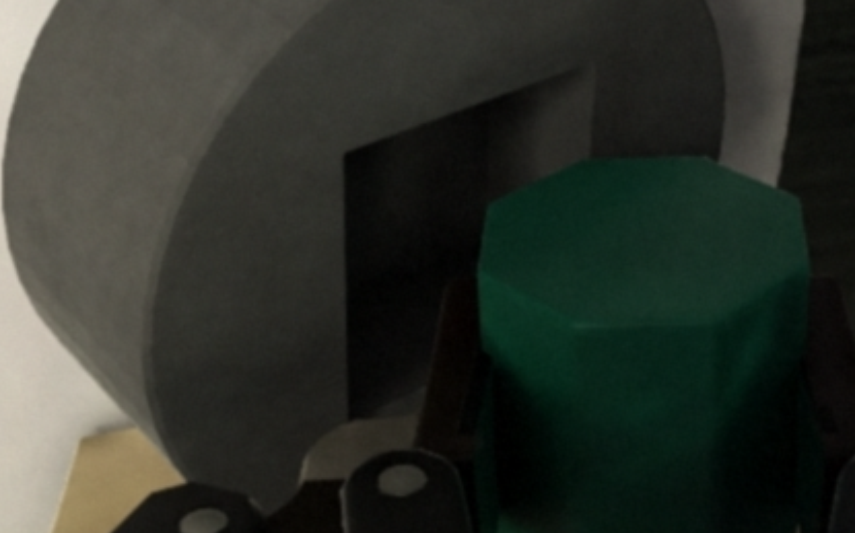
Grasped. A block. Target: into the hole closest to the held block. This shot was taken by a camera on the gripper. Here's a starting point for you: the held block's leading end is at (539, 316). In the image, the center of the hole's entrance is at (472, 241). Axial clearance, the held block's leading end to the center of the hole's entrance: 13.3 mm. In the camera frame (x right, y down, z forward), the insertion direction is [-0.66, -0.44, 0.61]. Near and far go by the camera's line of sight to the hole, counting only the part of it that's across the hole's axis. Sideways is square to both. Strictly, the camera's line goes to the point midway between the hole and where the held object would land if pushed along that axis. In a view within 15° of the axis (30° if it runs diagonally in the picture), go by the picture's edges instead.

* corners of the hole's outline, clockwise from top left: (340, 151), (596, 61), (579, 314), (348, 422)
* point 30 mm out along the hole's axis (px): (623, 357)
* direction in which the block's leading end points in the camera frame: [-0.71, -0.32, 0.62]
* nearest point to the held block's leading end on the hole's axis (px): (536, 290)
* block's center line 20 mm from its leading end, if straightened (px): (644, 398)
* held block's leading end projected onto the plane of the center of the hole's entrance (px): (476, 267)

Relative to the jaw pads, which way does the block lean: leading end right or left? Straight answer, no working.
left

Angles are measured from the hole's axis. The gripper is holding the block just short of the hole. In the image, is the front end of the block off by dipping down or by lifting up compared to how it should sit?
down

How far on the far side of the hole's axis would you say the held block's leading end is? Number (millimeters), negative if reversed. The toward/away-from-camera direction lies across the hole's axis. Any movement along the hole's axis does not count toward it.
3.9

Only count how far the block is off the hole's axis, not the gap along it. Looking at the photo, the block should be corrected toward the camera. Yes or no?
Yes

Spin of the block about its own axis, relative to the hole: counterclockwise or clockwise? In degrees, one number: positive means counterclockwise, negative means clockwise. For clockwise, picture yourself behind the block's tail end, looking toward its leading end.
1
